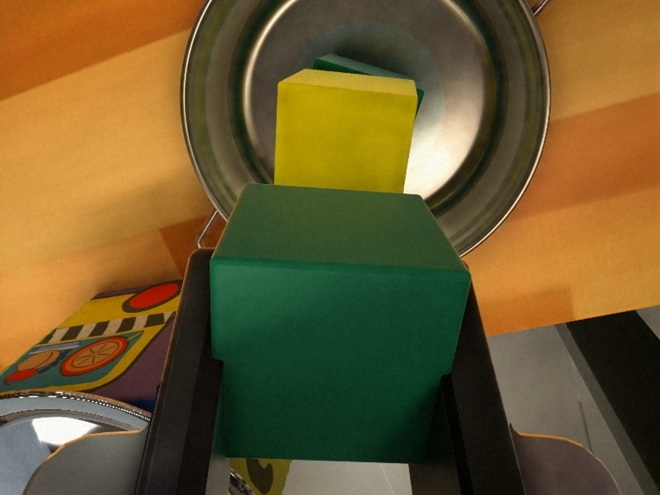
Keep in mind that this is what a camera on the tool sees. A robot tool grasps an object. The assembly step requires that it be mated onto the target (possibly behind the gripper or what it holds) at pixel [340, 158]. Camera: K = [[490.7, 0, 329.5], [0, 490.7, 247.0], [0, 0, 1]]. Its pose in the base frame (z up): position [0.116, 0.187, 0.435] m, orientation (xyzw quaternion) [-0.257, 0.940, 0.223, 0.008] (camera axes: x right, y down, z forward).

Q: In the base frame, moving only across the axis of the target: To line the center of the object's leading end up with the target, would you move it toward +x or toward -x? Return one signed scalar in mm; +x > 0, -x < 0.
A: 7
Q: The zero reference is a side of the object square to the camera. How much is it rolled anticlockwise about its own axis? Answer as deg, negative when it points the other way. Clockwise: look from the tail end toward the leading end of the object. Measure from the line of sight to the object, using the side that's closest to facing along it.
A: -7
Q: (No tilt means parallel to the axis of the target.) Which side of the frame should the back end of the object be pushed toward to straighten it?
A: Left
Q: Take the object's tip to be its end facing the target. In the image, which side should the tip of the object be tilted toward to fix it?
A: Right
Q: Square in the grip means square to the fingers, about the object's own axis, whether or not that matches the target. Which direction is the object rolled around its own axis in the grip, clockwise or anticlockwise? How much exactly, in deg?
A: 1 degree clockwise
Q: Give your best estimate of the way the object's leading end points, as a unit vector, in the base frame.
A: [0.13, 0.09, -0.99]
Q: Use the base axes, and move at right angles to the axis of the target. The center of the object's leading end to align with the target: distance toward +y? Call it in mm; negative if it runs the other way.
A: -10
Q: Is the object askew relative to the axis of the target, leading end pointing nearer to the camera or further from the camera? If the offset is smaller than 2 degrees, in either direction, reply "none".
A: Further
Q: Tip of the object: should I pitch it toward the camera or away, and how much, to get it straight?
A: Toward, 4°
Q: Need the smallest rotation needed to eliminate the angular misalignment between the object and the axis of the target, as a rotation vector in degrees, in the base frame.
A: [-5, 8, 0]
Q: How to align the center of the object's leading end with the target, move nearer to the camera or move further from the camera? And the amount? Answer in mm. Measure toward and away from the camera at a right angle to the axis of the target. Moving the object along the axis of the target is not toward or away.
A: 11 mm nearer
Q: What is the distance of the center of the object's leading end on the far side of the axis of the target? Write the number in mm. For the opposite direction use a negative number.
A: 11
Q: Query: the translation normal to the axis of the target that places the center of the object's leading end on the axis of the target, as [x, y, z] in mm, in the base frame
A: [6.5, -10.2, 0.0]
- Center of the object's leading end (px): (326, 267)
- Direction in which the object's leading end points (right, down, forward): [-0.03, -0.40, 0.91]
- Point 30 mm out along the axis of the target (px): (319, 205)
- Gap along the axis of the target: 28 mm
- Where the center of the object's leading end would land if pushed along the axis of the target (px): (343, 211)
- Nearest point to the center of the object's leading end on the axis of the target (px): (321, 201)
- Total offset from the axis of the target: 12 mm
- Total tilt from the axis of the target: 9 degrees
